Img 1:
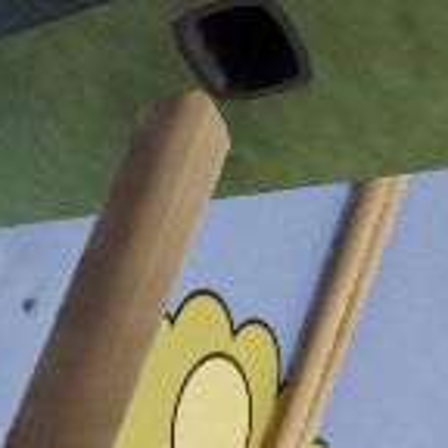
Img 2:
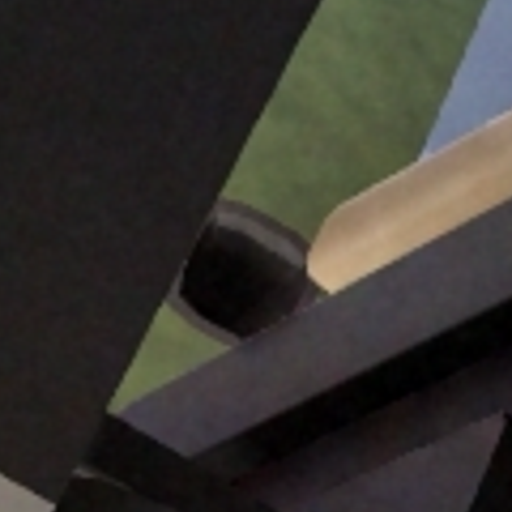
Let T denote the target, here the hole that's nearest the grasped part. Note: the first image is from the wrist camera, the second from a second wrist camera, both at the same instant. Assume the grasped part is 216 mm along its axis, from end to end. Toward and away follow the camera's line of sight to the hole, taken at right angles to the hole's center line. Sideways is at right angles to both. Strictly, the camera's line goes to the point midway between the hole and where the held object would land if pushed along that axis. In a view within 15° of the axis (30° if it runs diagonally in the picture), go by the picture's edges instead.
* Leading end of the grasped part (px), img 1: x=189, y=117
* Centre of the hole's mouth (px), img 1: x=241, y=51
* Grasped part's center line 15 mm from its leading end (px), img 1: x=129, y=268
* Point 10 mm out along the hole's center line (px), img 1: x=201, y=150
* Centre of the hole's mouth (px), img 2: x=245, y=278
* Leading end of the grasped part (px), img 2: x=347, y=261
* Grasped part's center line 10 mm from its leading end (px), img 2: x=418, y=223
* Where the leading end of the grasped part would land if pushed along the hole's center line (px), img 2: x=284, y=310
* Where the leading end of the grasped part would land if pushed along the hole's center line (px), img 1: x=230, y=17

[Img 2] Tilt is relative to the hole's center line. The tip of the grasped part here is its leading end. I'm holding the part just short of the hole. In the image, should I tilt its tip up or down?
Down

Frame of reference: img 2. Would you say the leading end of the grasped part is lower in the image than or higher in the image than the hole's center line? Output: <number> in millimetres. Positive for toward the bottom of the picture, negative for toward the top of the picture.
3.6

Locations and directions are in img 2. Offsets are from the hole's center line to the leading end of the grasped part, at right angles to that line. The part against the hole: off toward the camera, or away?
away
